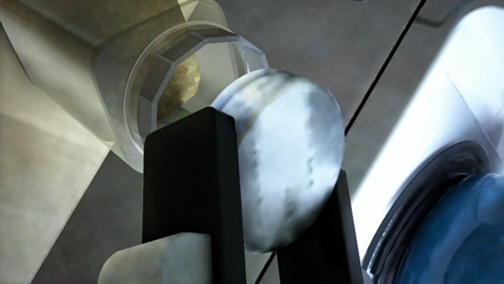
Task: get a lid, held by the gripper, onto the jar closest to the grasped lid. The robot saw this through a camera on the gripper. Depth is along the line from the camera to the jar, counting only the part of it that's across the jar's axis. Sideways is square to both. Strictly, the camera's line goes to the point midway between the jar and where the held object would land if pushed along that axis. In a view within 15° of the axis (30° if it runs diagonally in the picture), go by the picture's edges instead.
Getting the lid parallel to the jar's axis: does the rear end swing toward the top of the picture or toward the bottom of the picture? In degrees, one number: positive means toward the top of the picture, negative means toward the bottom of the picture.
-5

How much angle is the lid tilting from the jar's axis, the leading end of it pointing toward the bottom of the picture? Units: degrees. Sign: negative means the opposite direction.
5

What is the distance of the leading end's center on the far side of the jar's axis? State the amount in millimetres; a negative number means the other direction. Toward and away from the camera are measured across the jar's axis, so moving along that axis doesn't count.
9.4

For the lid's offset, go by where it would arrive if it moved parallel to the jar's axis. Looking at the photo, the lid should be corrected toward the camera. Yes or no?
Yes
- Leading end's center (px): (257, 155)
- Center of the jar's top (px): (217, 110)
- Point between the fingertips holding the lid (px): (254, 148)
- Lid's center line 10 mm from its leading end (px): (286, 169)
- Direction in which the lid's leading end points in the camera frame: [-0.68, -0.29, 0.67]
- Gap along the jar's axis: 10.8 mm
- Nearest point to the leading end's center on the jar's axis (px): (244, 126)
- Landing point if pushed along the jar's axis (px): (230, 139)
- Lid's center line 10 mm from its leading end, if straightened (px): (284, 172)
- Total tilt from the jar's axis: 5°
